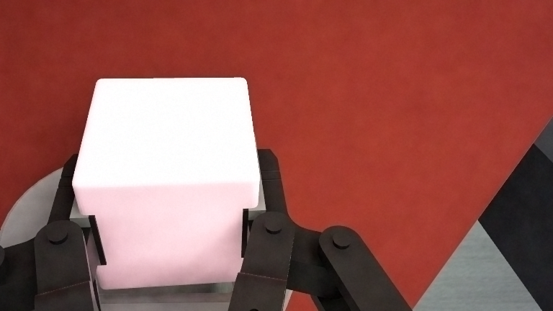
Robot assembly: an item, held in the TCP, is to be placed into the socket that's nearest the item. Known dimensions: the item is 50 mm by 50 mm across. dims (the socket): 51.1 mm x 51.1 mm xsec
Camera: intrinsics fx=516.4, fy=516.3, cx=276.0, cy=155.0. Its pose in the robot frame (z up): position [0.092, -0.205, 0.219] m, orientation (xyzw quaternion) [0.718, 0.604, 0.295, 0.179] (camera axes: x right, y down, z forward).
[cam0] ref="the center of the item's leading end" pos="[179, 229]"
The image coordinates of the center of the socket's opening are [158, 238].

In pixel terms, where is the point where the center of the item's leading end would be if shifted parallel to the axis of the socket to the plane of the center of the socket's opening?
[175, 247]
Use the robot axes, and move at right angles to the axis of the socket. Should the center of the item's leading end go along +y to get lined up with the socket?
no
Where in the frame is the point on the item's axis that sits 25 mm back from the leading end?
[175, 180]
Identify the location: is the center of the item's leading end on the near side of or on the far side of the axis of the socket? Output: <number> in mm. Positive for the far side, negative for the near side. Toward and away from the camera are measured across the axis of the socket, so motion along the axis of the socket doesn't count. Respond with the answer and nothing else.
-3
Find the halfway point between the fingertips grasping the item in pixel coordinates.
[175, 165]
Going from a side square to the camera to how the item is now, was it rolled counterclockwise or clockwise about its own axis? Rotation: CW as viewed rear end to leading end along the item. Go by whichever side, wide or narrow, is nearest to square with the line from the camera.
clockwise
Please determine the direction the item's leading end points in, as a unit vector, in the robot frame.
[0.99, -0.15, -0.06]
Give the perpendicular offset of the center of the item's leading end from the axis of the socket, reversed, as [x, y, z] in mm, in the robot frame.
[-2.2, -5.8, -4.5]
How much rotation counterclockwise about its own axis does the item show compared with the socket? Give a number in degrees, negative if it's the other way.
-4
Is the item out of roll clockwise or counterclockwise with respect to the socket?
clockwise
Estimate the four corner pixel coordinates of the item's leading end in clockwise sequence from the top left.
[116, 183], [242, 179], [253, 282], [100, 292]
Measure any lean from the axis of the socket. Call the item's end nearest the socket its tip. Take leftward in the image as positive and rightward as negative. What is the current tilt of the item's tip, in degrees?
-11°
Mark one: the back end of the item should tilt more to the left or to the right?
right
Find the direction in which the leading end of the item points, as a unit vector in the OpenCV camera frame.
[-0.07, 0.75, 0.66]
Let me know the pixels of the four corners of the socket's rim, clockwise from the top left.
[91, 189], [216, 196], [233, 292], [81, 293]
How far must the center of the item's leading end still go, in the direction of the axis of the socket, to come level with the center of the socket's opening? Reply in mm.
10 mm
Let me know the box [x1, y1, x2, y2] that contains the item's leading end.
[100, 179, 253, 292]
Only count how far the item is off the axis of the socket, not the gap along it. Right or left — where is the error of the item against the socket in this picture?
Right
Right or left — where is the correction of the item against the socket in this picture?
Left
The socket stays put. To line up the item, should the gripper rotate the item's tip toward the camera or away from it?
Rotate the tip 6° toward the camera.
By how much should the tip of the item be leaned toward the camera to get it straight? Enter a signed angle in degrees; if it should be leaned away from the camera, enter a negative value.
6°
